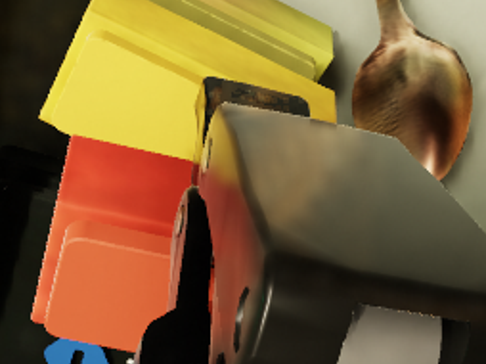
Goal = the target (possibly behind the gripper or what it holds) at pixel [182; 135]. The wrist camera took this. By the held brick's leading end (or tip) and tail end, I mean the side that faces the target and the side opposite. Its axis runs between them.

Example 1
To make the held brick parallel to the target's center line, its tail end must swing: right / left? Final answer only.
Left
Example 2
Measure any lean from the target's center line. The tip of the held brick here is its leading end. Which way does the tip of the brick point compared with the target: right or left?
Left
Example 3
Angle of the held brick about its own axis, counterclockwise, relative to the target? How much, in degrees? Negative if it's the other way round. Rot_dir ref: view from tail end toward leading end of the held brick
11
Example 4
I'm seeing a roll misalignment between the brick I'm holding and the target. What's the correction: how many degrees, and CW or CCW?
11° CW
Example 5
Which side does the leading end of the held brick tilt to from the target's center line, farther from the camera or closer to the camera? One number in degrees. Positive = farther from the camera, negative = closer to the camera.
-6
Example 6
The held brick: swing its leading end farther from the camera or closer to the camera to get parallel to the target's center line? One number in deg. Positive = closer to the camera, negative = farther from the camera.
-6
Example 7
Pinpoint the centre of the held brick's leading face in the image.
[215, 229]
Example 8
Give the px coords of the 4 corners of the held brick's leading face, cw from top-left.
[71, 132], [398, 205], [338, 311], [45, 251]
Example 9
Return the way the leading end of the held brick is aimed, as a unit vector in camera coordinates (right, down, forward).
[0.05, -0.66, 0.75]
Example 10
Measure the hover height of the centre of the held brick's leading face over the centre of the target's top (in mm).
35.2 mm
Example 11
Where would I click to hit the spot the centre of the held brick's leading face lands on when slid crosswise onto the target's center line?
[162, 227]
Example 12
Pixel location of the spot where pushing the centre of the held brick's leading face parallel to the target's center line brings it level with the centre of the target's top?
[228, 136]
